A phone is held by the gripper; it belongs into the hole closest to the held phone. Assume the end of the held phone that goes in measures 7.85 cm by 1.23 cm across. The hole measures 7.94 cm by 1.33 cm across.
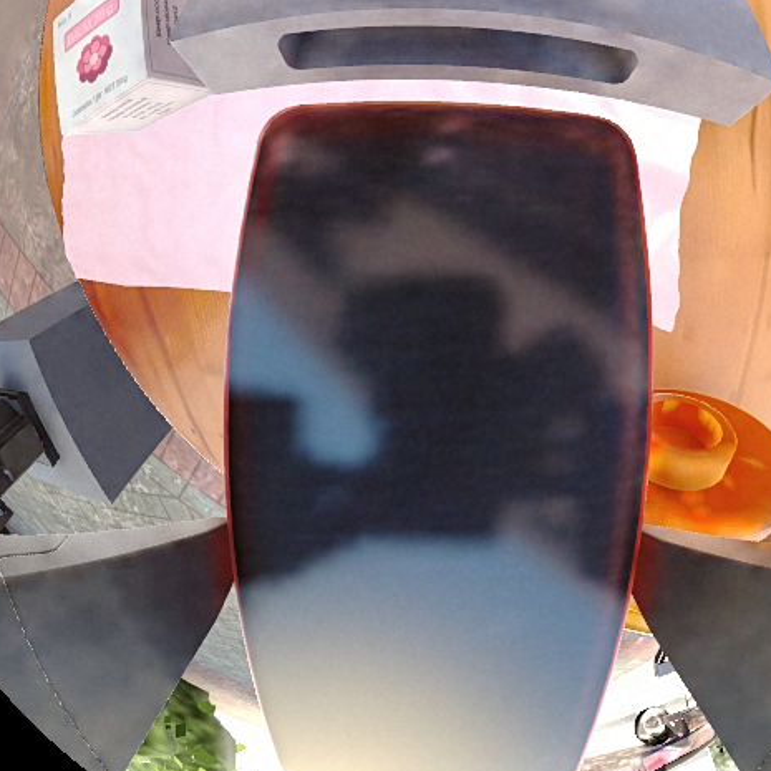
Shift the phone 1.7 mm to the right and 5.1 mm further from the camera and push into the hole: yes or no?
No. That move goes the wrong way. Swing the phone's back end 3° further from the camera, pivoting on its leading end. Shift the phone 1.7 mm to the right and 5.1 mm nearer to the camera. Then guide it straight in.
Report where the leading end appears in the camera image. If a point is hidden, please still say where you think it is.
[449, 110]
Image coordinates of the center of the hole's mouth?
[459, 47]
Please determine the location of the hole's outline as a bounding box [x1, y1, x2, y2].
[278, 25, 637, 82]
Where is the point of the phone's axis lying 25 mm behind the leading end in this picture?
[445, 220]
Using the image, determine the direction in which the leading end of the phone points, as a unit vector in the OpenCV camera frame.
[0.03, -0.99, 0.16]
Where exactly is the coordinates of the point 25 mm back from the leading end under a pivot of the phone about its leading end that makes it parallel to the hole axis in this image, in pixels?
[445, 222]
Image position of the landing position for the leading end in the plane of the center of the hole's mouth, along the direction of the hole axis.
[451, 61]
